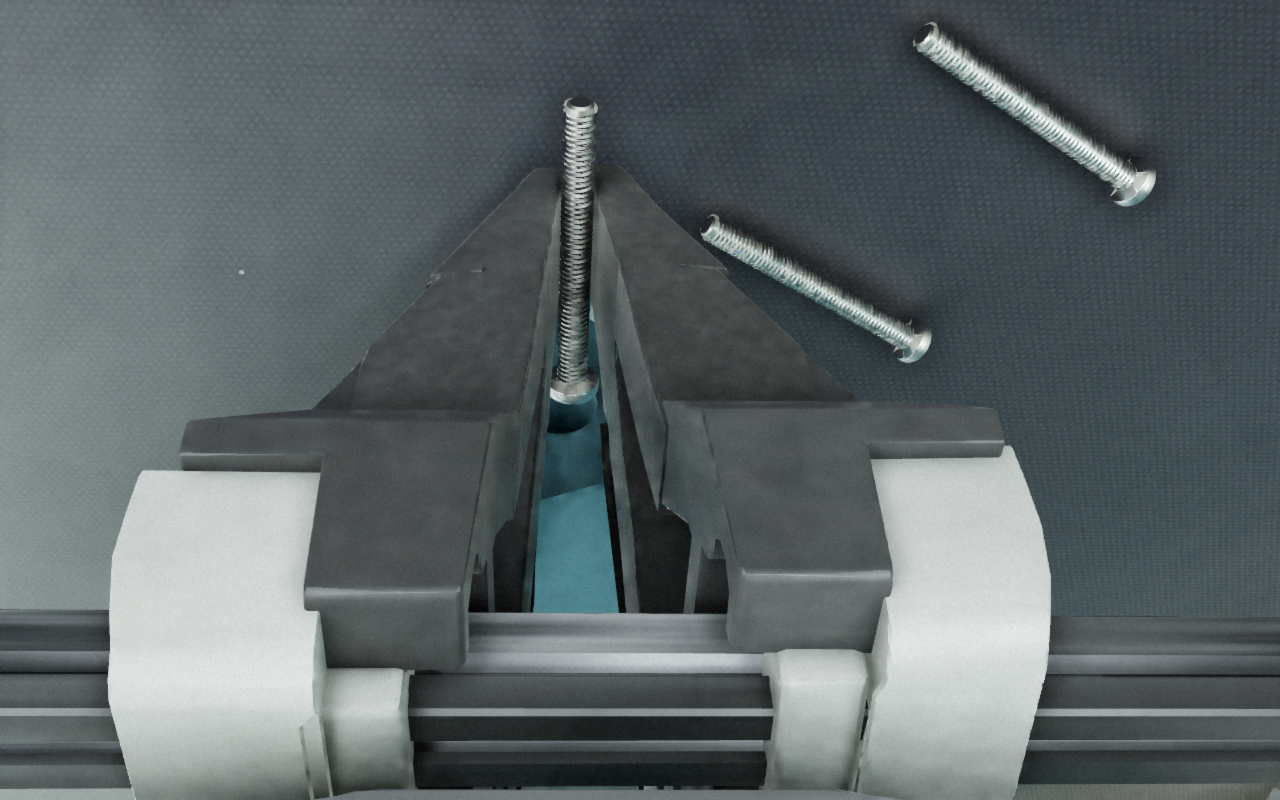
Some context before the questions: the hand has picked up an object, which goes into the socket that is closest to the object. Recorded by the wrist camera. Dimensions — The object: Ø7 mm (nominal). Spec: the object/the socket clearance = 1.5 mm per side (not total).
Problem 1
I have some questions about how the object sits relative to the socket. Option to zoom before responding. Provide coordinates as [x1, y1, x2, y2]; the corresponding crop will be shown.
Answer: [410, 160, 740, 490]
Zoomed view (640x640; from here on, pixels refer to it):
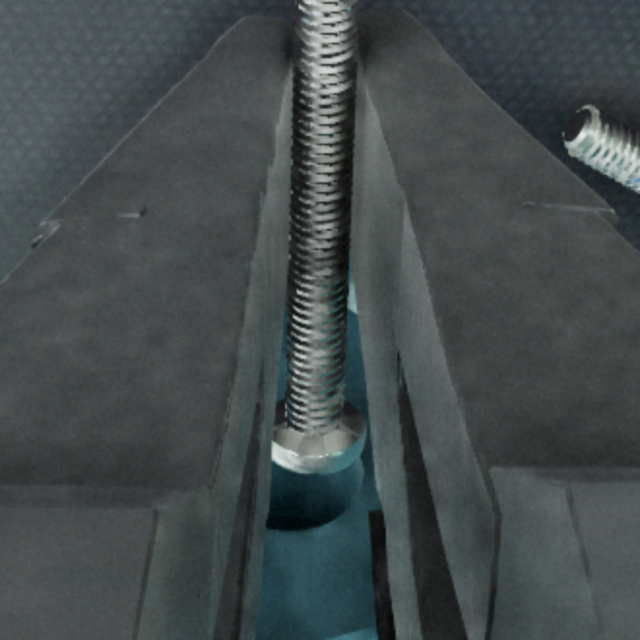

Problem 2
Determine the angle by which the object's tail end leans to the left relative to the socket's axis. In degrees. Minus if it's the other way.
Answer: 0

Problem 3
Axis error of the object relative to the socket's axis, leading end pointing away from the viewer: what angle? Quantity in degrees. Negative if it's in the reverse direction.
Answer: -13

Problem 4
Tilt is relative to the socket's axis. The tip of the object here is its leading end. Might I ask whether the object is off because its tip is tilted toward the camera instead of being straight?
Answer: Yes

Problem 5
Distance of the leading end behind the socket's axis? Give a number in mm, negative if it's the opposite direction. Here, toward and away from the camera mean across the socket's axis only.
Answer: -0.3
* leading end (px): (312, 454)
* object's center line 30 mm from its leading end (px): (325, 72)
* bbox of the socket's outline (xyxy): [215, 414, 363, 530]
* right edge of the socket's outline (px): (363, 473)
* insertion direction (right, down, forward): [-0.05, 0.61, 0.79]
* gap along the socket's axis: 2.4 mm
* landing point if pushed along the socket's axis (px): (312, 476)
